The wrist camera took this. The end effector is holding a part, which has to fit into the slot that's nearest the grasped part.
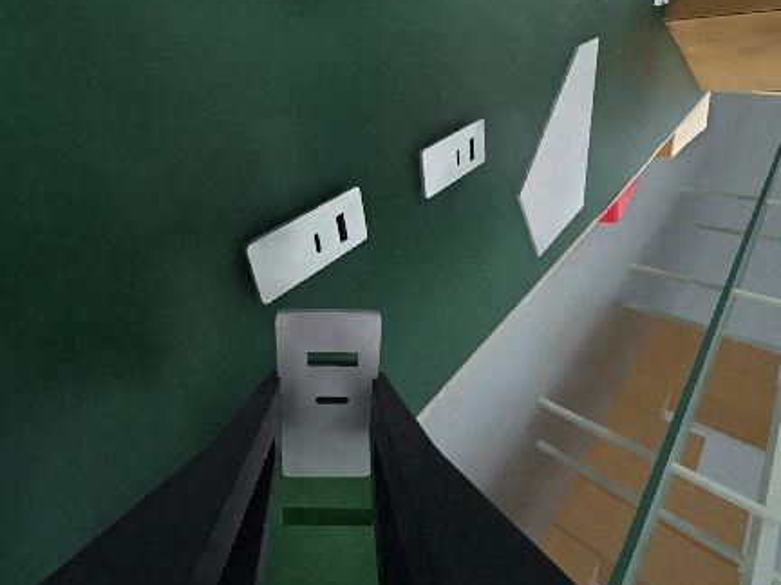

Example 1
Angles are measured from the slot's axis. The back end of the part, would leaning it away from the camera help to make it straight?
Yes

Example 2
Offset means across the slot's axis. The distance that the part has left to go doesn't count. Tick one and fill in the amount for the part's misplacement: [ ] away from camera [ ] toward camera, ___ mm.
Toward camera, 2.6 mm

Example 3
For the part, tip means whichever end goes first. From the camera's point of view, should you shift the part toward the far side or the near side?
The far side
